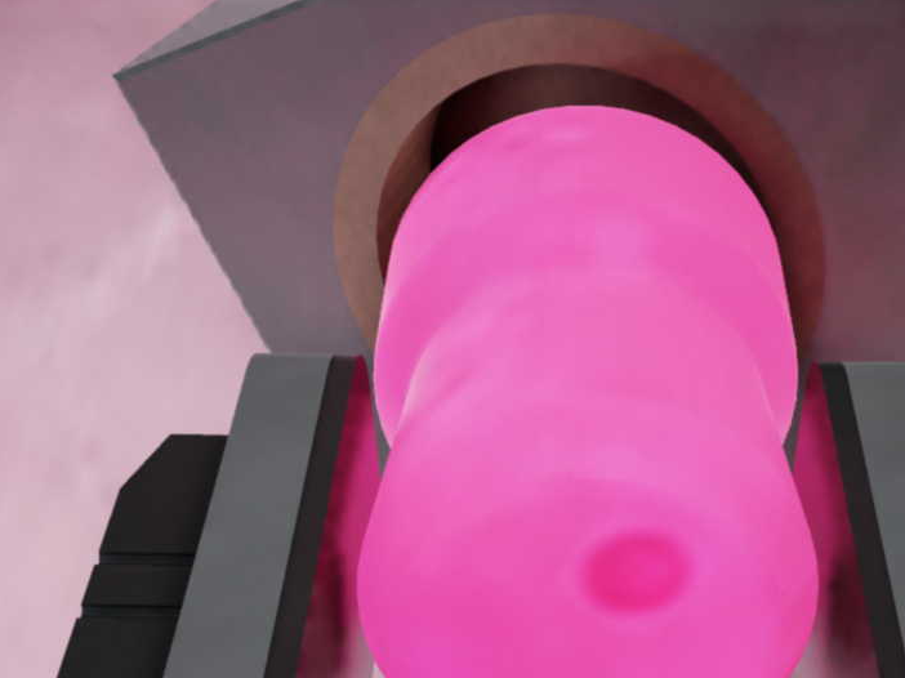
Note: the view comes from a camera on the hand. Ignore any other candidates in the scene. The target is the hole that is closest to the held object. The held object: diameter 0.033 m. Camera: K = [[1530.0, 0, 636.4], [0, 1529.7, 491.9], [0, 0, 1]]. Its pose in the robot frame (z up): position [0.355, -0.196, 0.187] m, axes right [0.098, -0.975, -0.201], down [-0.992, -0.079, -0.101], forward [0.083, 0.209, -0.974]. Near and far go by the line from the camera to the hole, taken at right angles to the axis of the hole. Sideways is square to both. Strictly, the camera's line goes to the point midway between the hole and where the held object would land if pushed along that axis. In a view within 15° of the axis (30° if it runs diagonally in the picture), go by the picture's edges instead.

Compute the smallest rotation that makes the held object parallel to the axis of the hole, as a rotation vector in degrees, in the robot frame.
[-9, 1, -7]
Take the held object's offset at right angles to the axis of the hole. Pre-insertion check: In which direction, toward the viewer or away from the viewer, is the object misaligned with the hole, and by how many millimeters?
Toward the viewer, 1 mm
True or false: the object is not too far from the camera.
True
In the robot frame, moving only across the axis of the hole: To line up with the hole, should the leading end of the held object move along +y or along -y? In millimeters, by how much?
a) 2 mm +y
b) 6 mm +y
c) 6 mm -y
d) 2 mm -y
a
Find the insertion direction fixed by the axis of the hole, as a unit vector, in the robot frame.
[0.62, 0.06, -0.78]
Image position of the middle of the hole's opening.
(574, 265)
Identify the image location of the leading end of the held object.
(585, 285)
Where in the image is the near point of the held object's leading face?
(660, 113)
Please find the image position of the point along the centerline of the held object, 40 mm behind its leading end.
(588, 565)
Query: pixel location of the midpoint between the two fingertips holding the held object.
(586, 524)
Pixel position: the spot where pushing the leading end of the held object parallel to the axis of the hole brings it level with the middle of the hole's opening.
(594, 265)
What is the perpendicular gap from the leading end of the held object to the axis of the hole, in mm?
2 mm
